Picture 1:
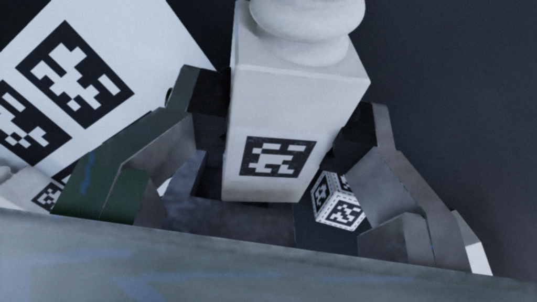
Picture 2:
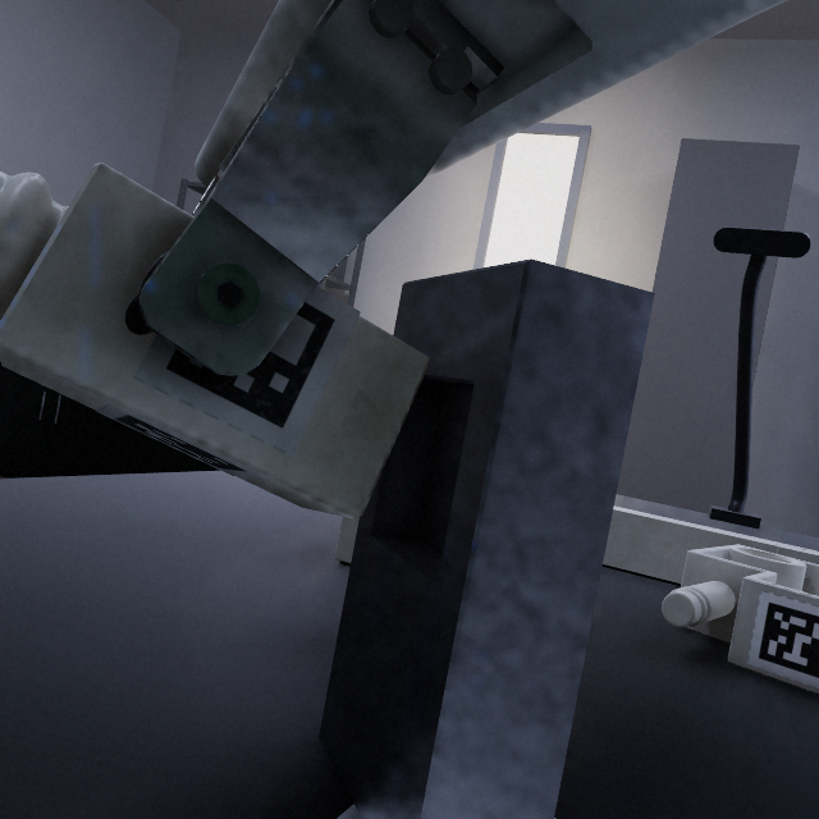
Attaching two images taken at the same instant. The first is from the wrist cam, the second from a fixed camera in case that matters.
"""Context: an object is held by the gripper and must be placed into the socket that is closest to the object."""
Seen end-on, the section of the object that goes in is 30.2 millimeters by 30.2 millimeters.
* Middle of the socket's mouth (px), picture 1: (236, 175)
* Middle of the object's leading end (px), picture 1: (259, 169)
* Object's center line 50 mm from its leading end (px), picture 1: (288, 68)
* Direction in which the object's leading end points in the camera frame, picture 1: [-0.19, 0.60, 0.78]
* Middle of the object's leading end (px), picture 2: (364, 438)
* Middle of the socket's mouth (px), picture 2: (416, 466)
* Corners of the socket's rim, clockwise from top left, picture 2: (400, 371), (475, 380), (436, 585), (370, 535)
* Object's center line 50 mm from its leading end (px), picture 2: (101, 300)
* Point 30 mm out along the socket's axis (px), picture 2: (247, 441)
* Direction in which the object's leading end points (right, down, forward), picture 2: [0.81, 0.45, 0.36]
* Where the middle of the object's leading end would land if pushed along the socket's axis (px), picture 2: (401, 444)
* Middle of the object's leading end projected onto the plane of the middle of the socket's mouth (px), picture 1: (255, 183)

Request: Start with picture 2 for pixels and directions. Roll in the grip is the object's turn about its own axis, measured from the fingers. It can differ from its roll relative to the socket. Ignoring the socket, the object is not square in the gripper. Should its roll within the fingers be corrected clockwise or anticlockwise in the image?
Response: Clockwise

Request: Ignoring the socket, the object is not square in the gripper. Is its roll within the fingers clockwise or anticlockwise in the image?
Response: Anticlockwise

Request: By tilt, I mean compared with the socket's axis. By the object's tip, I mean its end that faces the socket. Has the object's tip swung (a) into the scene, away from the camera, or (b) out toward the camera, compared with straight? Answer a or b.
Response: a

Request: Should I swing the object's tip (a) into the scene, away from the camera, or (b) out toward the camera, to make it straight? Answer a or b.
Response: b

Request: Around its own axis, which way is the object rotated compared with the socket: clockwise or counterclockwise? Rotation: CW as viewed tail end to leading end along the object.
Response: Counterclockwise

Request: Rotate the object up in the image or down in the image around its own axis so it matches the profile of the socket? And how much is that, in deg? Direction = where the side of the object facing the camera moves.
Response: Down, 9°

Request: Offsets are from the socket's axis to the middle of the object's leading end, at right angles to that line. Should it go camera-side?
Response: Yes.

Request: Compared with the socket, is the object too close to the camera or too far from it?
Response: Too far

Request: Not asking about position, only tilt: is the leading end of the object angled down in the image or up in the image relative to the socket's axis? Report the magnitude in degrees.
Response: Down, 18°

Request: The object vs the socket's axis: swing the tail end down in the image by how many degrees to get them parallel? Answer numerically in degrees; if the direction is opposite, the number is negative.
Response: 18

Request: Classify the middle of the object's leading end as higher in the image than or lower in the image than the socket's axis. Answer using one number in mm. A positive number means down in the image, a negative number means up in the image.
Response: -3.5

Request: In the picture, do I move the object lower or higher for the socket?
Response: Move it lower in the picture.

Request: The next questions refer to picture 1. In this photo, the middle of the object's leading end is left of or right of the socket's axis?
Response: Right

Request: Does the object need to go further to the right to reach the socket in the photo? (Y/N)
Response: N
